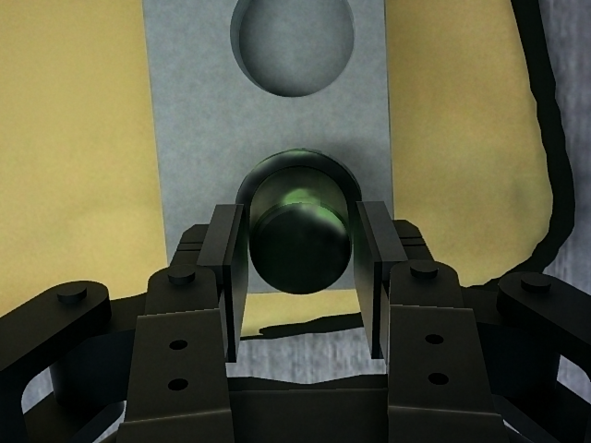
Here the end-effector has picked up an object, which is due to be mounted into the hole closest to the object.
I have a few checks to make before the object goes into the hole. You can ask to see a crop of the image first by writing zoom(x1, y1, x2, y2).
zoom(200, 90, 430, 320)
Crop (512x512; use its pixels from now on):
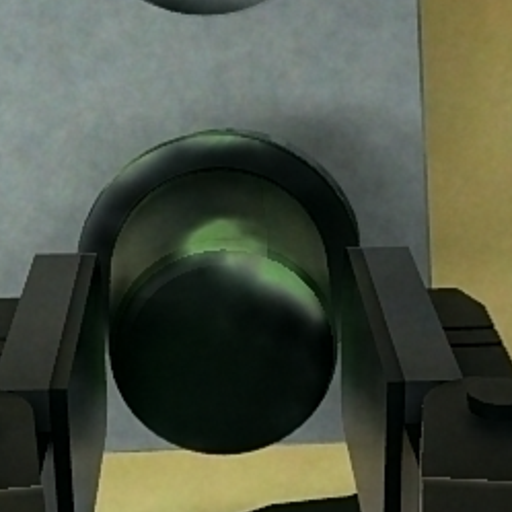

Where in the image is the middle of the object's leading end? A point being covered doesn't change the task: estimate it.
x=218, y=269

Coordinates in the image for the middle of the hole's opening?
x=229, y=263

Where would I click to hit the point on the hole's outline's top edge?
x=229, y=128

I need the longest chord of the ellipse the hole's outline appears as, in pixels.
269 px

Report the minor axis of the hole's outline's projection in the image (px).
264 px

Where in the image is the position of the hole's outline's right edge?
x=364, y=264

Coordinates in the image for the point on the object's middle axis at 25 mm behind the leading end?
x=223, y=344

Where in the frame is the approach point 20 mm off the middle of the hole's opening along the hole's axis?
x=220, y=286

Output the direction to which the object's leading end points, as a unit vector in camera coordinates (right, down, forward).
[-0.01, -0.32, 0.95]

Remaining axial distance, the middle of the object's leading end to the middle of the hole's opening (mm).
Unclear when looking along the axis: probably 18 to 39 mm. A side view would help.

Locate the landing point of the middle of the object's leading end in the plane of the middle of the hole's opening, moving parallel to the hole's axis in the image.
x=229, y=245

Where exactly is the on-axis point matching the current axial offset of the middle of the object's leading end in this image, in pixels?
x=218, y=289

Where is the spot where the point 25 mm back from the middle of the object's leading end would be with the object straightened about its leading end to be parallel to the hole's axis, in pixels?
x=203, y=305

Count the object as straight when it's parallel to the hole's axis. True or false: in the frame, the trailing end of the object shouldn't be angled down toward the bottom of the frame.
True

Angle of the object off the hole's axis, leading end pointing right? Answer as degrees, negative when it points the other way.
-5

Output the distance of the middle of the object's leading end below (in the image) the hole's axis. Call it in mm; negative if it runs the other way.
-2.4

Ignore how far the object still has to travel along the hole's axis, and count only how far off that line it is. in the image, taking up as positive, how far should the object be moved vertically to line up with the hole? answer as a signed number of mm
-2.4 mm
